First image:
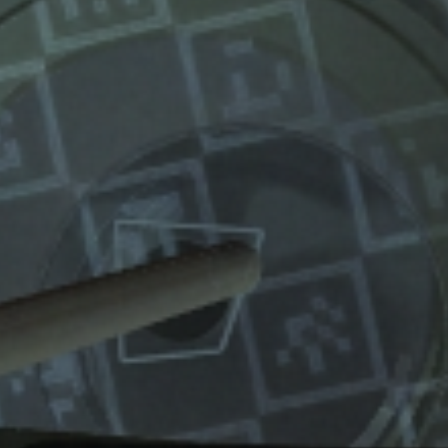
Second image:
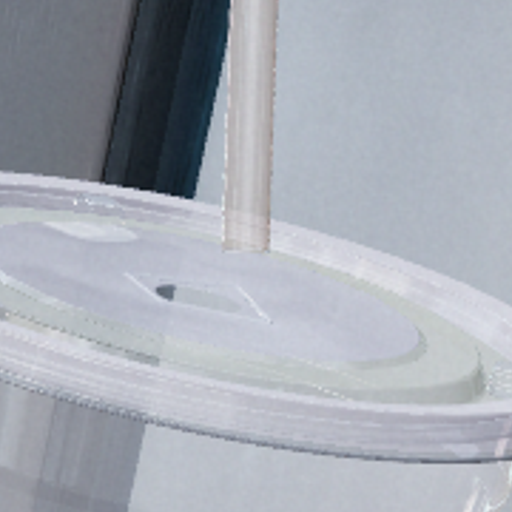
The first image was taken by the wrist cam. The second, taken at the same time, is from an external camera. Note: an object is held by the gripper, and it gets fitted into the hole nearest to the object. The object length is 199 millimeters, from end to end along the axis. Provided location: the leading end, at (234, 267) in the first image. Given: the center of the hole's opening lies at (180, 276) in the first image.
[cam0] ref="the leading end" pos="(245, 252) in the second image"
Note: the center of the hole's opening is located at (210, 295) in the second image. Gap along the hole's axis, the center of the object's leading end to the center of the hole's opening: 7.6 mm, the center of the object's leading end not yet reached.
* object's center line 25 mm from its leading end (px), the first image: (172, 286)
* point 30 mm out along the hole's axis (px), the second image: (259, 62)
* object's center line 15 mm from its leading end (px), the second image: (249, 129)
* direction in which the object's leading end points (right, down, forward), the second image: [-0.04, 0.99, 0.10]
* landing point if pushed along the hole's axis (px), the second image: (232, 311)
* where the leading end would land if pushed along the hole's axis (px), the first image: (239, 269)

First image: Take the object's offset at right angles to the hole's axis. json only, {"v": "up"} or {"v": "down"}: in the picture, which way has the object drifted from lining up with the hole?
{"v": "up"}

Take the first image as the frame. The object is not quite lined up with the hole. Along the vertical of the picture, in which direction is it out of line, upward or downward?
Upward

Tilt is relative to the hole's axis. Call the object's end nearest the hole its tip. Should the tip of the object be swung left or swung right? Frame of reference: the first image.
It should be swung left.

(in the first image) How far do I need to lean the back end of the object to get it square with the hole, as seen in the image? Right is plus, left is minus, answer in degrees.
10°

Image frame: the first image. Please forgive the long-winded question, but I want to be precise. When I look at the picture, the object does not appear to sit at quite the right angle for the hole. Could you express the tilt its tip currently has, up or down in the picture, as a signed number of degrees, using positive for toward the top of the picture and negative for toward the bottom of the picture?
+6°

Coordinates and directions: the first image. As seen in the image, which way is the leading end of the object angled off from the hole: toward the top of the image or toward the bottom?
top

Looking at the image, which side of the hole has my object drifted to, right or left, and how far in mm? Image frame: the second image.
Right, 3.1 mm

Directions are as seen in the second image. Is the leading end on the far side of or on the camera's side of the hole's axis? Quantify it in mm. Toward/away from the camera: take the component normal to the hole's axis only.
5.8 mm to the camera's side

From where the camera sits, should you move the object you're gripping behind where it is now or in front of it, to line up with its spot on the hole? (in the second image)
Behind
